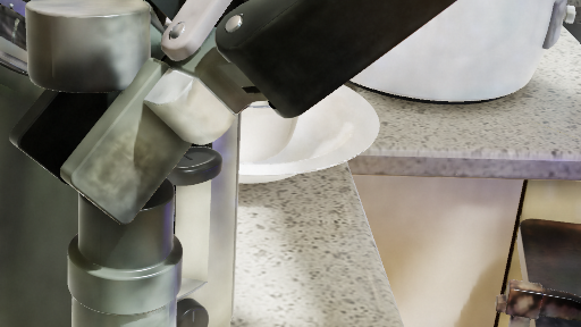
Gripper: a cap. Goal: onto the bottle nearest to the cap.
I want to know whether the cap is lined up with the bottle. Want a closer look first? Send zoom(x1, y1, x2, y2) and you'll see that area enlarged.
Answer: zoom(0, 0, 320, 320)
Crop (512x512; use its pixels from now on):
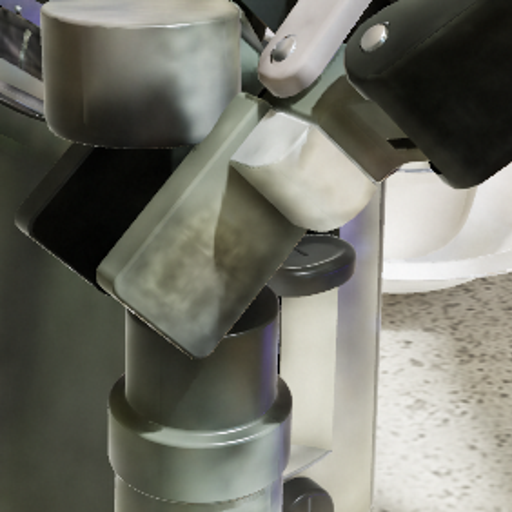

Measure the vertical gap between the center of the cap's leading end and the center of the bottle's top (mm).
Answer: 26.5 mm

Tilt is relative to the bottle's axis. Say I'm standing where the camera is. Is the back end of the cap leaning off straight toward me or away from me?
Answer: Away

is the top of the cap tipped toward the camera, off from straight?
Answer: no

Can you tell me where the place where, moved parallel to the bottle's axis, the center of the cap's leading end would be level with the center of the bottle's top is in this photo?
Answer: [143, 276]

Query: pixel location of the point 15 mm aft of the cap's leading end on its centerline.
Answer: [141, 31]

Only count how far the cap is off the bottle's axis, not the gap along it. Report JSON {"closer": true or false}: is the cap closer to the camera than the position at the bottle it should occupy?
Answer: {"closer": false}

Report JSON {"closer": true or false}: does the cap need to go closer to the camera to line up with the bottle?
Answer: {"closer": true}

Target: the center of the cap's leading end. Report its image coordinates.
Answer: [143, 126]

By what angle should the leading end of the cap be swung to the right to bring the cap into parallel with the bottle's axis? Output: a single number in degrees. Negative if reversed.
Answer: -2

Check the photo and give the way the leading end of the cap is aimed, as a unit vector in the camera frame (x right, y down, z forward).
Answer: [-0.04, 0.95, 0.31]

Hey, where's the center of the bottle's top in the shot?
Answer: [203, 300]

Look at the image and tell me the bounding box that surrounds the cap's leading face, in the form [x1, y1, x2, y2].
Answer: [46, 104, 239, 150]

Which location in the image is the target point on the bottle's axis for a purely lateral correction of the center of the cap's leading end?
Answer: [206, 148]

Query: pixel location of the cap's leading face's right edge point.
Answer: [239, 126]

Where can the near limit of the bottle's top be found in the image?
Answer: [204, 338]
